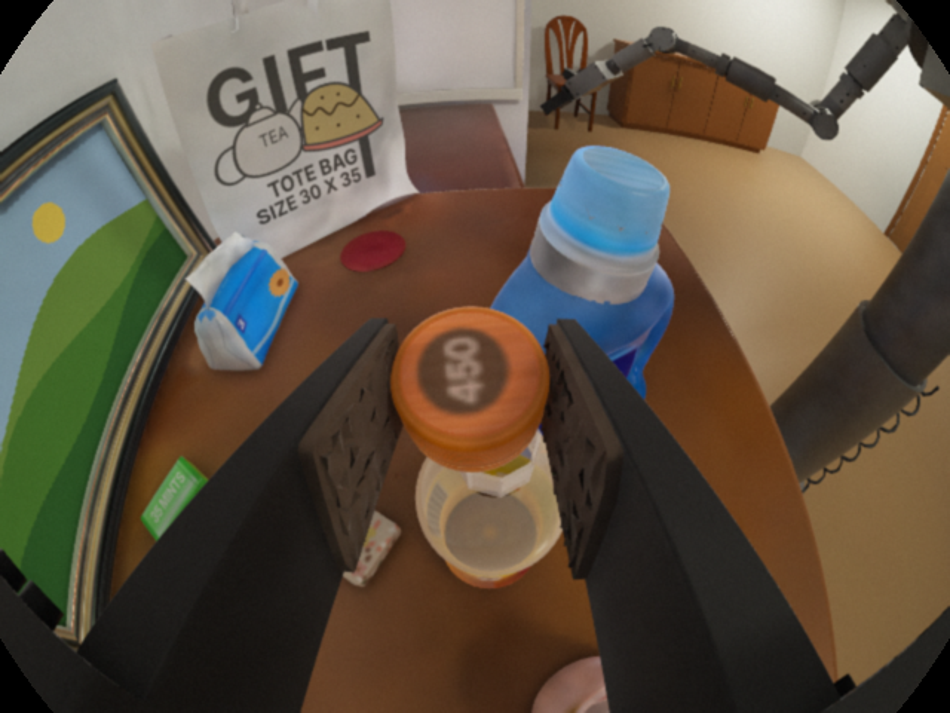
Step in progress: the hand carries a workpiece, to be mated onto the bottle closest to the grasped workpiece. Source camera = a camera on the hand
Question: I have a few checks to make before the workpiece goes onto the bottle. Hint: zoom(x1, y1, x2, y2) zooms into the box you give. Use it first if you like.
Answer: zoom(370, 340, 650, 620)
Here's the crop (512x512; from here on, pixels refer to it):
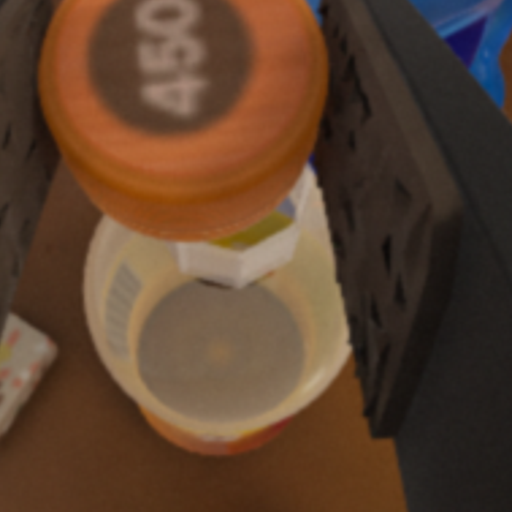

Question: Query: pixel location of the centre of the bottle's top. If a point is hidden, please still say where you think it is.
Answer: (231, 181)

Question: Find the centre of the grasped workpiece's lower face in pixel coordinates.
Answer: (188, 119)

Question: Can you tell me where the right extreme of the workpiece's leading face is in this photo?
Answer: (313, 118)

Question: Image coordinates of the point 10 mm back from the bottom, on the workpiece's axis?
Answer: (184, 87)

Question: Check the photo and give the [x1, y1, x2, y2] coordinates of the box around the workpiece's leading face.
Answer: [64, 10, 312, 243]

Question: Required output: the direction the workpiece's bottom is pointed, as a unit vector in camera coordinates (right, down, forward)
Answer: [0.03, 0.48, 0.88]

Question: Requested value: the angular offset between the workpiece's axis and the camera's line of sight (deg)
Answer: 21

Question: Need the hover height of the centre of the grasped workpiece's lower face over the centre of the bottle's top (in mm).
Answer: 24

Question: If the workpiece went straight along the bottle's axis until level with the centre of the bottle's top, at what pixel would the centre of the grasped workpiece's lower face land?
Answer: (192, 194)

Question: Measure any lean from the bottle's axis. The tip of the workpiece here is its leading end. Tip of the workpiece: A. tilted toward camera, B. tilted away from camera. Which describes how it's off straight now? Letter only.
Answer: B

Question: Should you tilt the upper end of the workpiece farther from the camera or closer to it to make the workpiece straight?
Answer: farther

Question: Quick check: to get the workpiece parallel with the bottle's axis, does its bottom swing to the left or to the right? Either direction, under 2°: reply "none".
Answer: none

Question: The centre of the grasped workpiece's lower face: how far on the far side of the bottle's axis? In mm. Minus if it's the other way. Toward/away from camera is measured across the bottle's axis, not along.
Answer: -2
